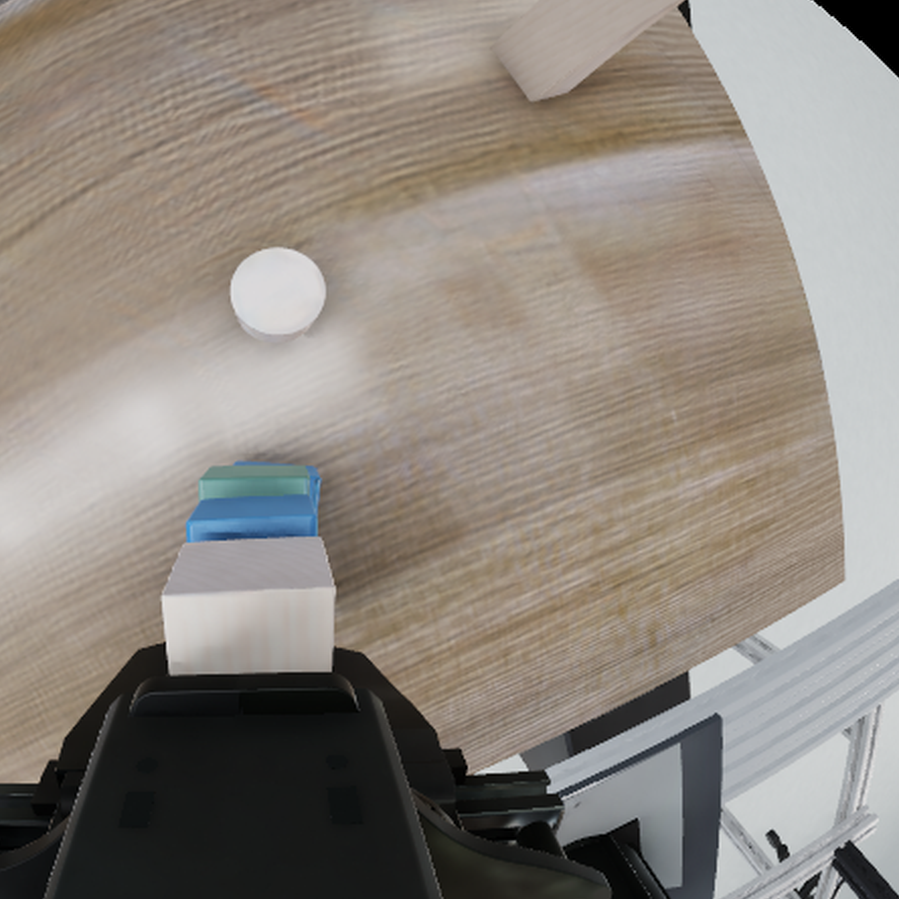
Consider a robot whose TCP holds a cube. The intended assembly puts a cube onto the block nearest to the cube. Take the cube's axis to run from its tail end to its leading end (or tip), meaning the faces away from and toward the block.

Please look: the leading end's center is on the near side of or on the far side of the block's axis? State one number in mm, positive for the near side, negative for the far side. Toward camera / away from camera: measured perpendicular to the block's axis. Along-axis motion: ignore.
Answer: -2.1
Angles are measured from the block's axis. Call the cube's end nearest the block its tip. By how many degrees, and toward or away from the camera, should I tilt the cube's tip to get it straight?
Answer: 4 degrees, away from the camera.
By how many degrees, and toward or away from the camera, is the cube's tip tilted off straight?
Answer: 4 degrees, toward the camera.
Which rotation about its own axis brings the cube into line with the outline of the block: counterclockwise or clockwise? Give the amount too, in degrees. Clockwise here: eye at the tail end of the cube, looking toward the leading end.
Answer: 0°
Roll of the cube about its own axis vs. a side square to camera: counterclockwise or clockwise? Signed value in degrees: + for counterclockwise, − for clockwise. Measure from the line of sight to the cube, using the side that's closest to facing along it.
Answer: 3
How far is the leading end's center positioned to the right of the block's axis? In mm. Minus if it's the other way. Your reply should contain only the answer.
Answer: 0.1
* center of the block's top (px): (255, 646)
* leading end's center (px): (255, 662)
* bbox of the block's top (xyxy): [183, 515, 318, 756]
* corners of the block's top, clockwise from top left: (183, 519), (318, 515), (315, 753), (202, 756)
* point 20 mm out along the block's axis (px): (254, 684)
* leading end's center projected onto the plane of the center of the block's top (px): (255, 653)
